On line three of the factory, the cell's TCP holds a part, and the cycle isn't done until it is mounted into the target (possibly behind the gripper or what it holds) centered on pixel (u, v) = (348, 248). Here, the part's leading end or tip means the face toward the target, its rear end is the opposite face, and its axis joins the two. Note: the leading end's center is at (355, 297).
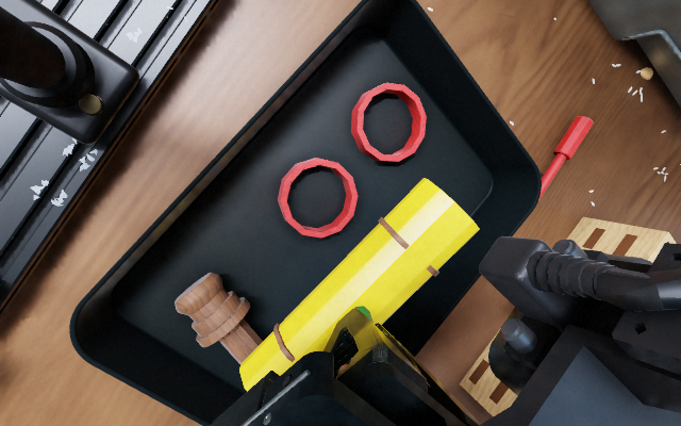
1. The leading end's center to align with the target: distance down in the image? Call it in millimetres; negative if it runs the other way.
-23.9

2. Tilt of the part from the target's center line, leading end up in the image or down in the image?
Up

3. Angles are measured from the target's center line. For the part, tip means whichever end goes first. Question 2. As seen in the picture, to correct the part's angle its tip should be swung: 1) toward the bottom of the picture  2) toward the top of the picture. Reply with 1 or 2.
1

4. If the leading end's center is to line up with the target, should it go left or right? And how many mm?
Right, 2.9 mm

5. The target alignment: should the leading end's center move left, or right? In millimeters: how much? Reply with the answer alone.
Right, 2.9 mm

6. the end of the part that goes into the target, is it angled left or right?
right

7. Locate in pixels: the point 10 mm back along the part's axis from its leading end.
(357, 305)

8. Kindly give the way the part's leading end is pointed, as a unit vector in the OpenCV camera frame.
[-0.09, -0.24, 0.97]

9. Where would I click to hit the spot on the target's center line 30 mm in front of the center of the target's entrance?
(367, 261)

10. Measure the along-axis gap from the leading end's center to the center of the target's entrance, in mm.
19.0 mm

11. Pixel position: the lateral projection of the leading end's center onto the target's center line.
(360, 256)

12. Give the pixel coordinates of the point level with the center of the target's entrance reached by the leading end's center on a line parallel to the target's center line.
(344, 285)
